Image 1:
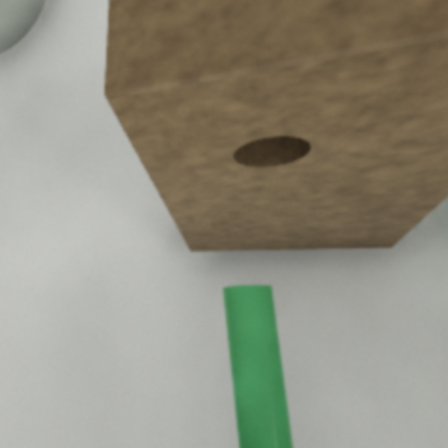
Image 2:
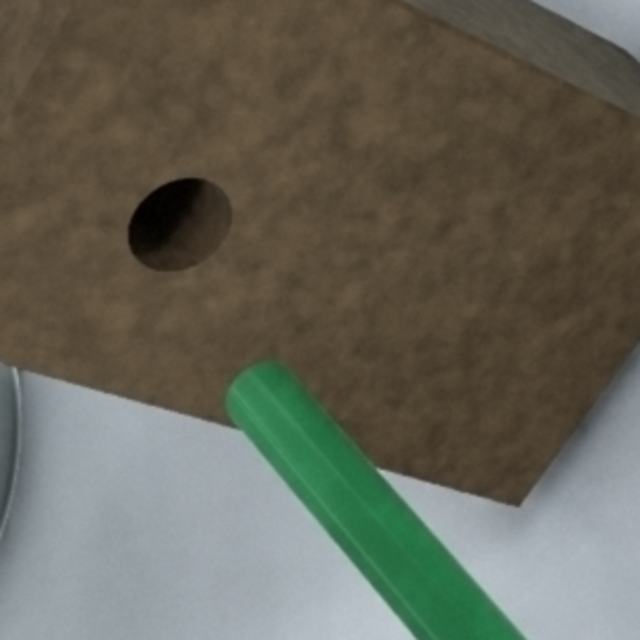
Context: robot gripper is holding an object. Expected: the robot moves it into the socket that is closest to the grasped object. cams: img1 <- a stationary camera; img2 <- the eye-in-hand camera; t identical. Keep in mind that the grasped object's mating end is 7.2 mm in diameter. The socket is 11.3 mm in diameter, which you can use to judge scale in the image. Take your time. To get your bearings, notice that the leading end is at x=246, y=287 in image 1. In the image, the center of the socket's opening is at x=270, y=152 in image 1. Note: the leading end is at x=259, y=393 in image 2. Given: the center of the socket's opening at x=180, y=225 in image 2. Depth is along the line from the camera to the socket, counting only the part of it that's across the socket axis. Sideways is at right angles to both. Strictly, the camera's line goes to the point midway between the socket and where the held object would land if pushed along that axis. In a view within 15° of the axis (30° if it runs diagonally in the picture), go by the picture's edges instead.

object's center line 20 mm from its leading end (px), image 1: x=262, y=422
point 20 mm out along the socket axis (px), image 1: x=279, y=271
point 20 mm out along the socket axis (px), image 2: x=257, y=336
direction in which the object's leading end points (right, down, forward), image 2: [-0.55, -0.56, 0.62]
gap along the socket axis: 22.1 mm
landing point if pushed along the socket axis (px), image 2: x=175, y=268
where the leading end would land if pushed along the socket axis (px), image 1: x=240, y=161
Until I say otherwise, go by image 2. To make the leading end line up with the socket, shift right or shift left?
right
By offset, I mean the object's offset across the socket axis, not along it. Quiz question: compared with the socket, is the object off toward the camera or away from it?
Away from it
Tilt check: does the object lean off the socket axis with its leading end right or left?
left
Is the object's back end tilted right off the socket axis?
yes
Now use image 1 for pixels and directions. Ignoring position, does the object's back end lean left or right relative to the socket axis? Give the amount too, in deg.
right, 4°
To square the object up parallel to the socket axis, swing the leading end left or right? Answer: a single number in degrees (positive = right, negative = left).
+4
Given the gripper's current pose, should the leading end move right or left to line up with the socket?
right
